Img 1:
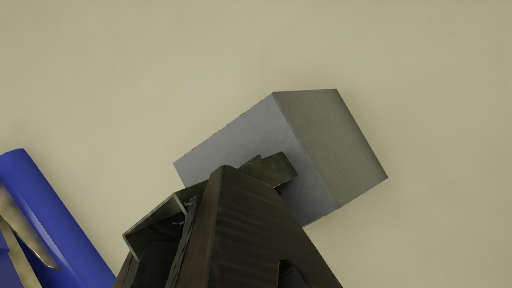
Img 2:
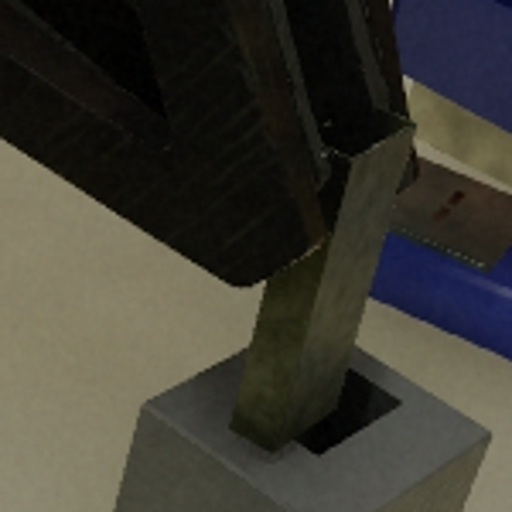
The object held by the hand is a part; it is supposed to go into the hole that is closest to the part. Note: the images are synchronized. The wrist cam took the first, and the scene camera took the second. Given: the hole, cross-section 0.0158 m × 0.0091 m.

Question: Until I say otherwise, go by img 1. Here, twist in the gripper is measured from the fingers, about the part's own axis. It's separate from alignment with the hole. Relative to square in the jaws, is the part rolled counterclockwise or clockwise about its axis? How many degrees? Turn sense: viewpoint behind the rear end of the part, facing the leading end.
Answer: Counterclockwise, 1 deg

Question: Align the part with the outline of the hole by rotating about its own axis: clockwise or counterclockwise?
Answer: Clockwise

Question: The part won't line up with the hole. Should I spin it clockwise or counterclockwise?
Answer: Spin it 4° clockwise.

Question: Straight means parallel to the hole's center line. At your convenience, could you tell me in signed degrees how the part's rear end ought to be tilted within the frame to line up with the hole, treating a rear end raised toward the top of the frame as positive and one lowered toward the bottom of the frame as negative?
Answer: +3°

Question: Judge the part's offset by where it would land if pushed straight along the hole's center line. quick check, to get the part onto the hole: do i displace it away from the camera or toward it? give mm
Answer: away from the camera, 7 mm

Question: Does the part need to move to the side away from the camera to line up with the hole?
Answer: Yes

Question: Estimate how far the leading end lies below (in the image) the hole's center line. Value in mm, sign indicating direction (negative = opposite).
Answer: -1

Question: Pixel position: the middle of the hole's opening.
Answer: (241, 191)

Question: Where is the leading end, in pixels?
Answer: (267, 179)

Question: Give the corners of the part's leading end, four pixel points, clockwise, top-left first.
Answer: (238, 183), (282, 150), (298, 174), (253, 207)

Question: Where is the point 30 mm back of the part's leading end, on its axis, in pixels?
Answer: (174, 223)

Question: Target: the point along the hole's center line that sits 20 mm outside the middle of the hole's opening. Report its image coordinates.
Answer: (181, 214)

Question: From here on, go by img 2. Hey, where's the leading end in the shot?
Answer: (283, 418)

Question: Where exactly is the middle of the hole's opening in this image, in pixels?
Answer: (328, 406)

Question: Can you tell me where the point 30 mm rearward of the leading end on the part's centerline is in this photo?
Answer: (351, 167)

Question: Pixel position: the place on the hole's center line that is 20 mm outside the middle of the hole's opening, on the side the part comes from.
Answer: (379, 251)

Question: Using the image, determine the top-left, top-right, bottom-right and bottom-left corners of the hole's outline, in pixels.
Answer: (249, 409), (337, 359), (404, 403), (318, 456)

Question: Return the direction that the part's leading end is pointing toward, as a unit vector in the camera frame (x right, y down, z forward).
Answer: [-0.12, 0.84, 0.54]

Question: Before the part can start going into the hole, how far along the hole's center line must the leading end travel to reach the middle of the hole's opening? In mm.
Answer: 1 mm

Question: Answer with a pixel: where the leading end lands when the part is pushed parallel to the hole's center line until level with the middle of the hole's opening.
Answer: (280, 427)

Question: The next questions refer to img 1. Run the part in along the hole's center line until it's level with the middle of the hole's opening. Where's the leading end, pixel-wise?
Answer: (270, 178)

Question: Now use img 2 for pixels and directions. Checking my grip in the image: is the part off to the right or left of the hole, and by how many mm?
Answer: Left, 4 mm
